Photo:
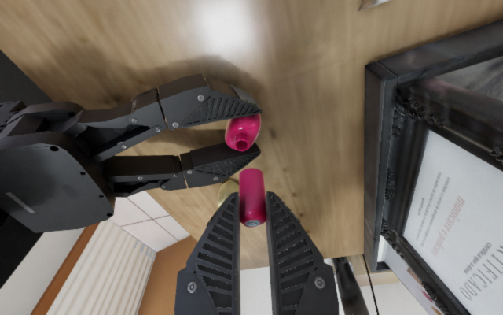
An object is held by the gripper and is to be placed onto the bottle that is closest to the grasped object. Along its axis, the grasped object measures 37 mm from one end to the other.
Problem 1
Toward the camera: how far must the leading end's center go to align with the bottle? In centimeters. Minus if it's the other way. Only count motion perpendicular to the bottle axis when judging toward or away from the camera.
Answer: 0.12
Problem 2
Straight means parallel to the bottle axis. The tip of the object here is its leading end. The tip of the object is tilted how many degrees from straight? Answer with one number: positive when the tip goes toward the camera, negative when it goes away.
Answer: +6°
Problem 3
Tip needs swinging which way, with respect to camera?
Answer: Away from the camera.
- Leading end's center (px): [251, 175]
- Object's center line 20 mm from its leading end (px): [252, 199]
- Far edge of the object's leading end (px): [250, 182]
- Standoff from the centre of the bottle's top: 3.30 cm
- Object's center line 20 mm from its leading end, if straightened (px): [251, 197]
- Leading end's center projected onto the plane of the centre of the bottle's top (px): [250, 146]
